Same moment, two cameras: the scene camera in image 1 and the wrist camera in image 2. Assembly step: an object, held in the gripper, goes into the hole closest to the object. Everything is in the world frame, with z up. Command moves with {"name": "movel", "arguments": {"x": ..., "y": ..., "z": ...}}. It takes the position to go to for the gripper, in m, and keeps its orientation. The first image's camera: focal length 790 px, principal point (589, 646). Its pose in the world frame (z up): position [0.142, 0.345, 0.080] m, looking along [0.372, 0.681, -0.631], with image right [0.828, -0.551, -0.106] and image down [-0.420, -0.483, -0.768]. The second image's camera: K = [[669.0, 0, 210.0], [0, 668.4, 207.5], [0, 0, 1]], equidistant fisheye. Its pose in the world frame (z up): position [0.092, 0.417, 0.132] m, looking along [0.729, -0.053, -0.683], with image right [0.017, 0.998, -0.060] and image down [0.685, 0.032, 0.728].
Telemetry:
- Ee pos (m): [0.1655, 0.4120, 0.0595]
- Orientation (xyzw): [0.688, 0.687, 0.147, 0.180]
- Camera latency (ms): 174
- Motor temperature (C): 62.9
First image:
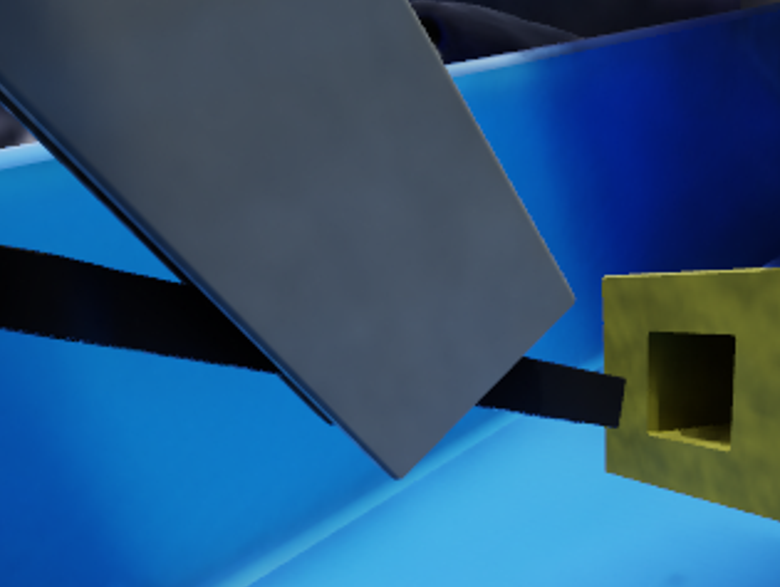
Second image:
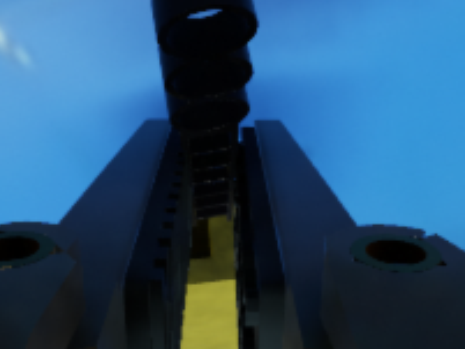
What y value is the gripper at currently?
0.4120 m
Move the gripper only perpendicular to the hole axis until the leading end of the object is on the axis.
{"name": "movel", "arguments": {"x": 0.1660, "y": 0.4057, "z": 0.0618}}
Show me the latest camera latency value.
174 ms
